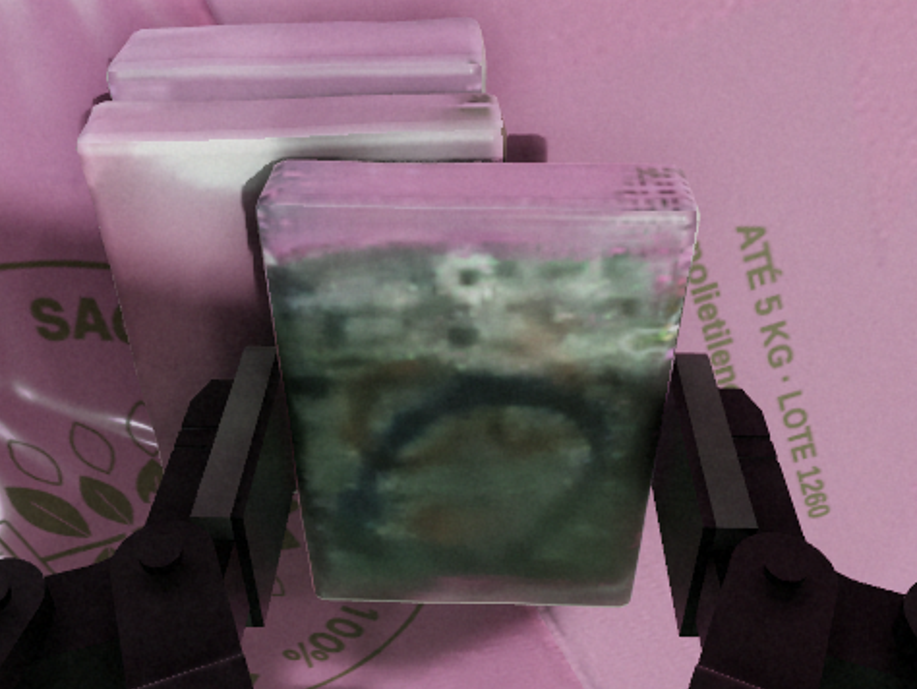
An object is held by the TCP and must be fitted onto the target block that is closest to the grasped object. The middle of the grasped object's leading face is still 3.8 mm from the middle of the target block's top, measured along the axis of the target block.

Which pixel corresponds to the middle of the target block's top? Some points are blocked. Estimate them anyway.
(315, 341)
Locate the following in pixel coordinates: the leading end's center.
(475, 382)
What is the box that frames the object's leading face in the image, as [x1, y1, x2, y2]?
[271, 154, 684, 549]
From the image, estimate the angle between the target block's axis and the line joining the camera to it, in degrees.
38.3°
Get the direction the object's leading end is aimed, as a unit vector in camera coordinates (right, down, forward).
[0.03, -0.62, 0.79]
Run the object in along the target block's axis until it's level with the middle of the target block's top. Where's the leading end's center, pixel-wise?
(473, 367)
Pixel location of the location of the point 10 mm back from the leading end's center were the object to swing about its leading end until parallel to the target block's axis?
(478, 424)
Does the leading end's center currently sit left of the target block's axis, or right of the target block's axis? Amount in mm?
Right, 25.4 mm
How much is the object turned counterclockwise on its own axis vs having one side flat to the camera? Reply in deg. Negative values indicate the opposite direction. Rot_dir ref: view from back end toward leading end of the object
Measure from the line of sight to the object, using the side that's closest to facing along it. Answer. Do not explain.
0.4
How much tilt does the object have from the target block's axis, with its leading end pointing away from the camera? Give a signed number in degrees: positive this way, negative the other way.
-0.7
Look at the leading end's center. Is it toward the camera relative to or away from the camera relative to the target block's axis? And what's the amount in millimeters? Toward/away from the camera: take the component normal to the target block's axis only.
Away, 5.1 mm
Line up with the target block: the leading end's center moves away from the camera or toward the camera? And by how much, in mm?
Toward, 5.1 mm
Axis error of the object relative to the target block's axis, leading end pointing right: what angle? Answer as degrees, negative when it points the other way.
4.1
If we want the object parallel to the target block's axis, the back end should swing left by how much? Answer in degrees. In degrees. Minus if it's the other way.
-4.1
